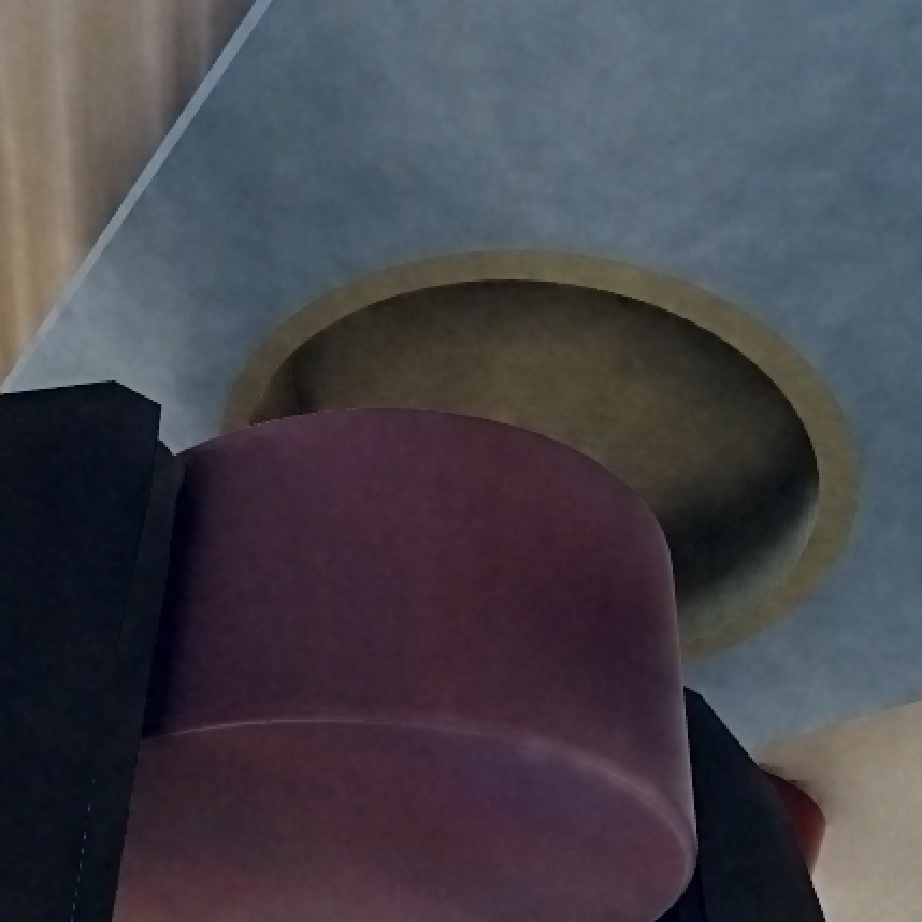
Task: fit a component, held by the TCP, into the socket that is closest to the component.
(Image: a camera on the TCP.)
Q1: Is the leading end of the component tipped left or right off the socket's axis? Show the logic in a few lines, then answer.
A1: Leading end at (350, 610)
10 mm back along its center line: (336, 756)
If it were straight, that would be at (296, 747)
The difference has a component of 41.4 px right
At about 17.43 px/mm, that's 41.4 / 17.43 = 2.4 mm
Its rear end leans asin(2.4 / 10) = 14° that way, so its leading end points left
Answer: Left

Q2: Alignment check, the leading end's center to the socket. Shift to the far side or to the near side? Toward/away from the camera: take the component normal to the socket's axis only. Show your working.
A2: Leading end at (350, 610), socket at (500, 505)
Gap along the axis ≈ 13.1 mm
Pushed straight in, it lands at (411, 460)
Its miss has a component of 13.0 px to the near side
Scale that way ≈ 9.32 px/mm
Offset = 13.0 / 9.32 = 1.4 mm
Answer: Far side
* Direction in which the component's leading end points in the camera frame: [0.12, -0.80, 0.59]
